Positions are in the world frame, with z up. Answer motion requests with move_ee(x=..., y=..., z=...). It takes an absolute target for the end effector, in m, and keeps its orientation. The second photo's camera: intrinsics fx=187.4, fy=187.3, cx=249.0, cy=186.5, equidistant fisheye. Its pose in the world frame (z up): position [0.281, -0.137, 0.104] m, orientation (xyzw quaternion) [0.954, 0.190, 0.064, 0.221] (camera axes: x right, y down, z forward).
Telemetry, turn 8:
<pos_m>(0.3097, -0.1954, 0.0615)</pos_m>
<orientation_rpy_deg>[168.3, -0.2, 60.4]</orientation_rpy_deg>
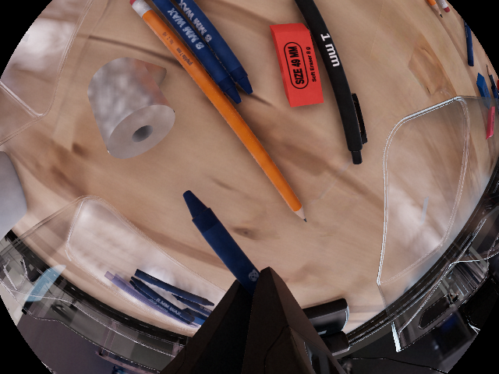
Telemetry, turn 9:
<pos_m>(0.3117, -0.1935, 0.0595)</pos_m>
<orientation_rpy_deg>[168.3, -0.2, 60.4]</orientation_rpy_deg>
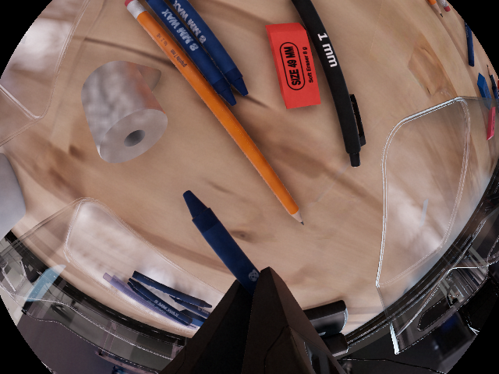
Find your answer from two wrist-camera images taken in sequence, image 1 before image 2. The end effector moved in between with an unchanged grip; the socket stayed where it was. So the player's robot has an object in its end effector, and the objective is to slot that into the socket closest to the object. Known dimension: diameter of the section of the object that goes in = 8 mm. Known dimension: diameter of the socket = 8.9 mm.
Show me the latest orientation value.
[168.3, -0.2, 60.4]
